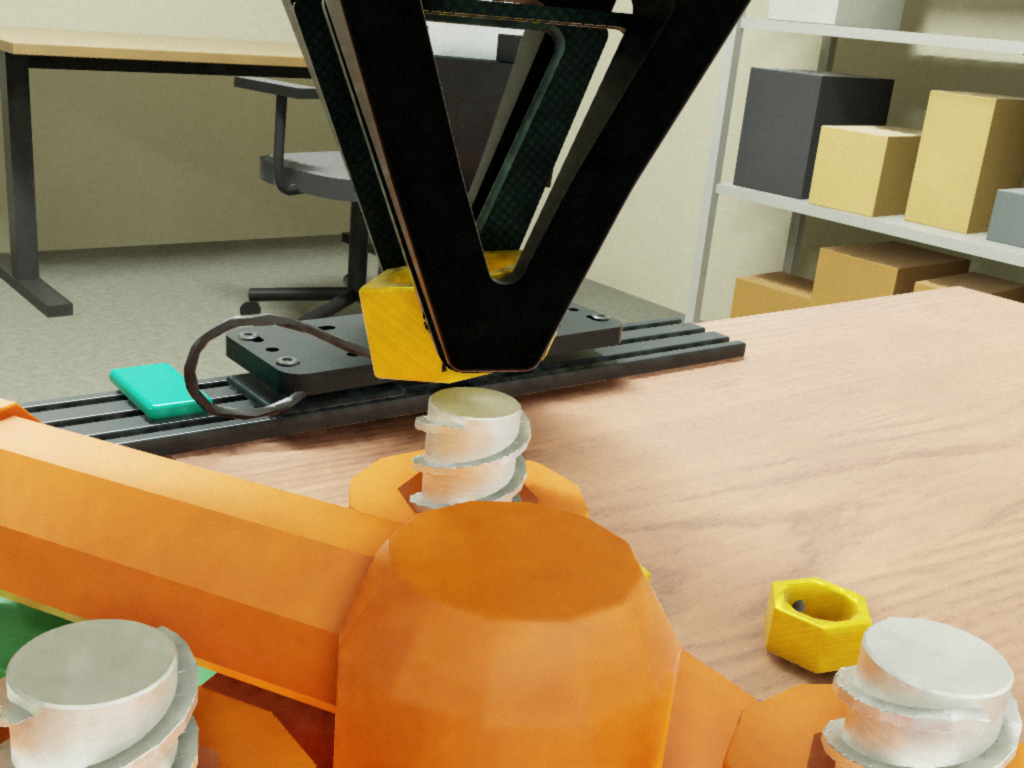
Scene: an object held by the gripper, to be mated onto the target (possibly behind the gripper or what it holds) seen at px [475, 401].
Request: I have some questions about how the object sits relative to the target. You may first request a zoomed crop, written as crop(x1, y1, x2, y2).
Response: crop(300, 250, 610, 560)
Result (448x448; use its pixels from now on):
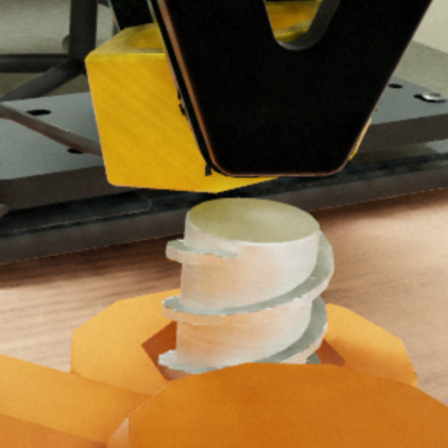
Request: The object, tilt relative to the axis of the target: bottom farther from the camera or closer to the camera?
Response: closer
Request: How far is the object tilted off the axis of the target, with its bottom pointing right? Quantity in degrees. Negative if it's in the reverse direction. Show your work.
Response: Bottom at (243,154)
10 mm back along its center line: (230,74)
If it were straight, that would be at (250,75)
The difference has a component of 19.7 px left
At about 8.36 px/mm, that's 19.7 / 8.36 = 2.4 mm
Its upper end leans asin(2.4 / 10) = 14° that way, so its bottom points right
Final answer: 14
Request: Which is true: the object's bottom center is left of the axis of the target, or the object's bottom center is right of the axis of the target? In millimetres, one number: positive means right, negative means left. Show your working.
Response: Bottom at (243,154), target at (253,219)
Gap along the axis ≈ 5.8 mm
Pushed straight on, it lands at (240,199)
Its miss has a component of 14.9 px left
Scale that way ≈ 8.28 px/mm
Offset = 14.9 / 8.28 = 1.8 mm
Final answer: -1.8
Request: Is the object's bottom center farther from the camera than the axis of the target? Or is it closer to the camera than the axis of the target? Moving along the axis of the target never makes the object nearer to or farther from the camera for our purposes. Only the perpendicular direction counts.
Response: farther
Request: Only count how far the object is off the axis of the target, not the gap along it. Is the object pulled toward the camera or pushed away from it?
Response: pushed
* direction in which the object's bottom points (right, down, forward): [0.15, 0.95, 0.26]
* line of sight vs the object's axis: 77°
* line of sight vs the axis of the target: 70°
